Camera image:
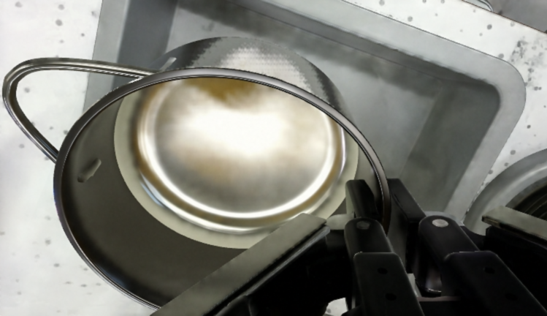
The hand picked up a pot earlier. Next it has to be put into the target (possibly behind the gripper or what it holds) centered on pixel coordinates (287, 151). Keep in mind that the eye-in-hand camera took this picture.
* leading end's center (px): (240, 145)
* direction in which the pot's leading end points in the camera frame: [0.02, -0.55, 0.84]
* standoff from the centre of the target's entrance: 40 mm
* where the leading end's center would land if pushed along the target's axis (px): (246, 124)

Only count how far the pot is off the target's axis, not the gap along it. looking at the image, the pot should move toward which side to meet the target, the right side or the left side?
the right side

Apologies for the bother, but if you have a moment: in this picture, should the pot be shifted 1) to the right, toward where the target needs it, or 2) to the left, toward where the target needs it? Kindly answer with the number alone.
1

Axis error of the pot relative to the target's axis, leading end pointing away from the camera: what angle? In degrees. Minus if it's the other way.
-13

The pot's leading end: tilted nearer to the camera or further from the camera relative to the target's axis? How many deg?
13° nearer

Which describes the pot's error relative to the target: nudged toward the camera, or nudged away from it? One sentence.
It's nudged toward the camera.

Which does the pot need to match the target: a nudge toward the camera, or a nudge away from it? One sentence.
It needs a nudge away from the camera.
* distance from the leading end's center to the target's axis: 31 mm
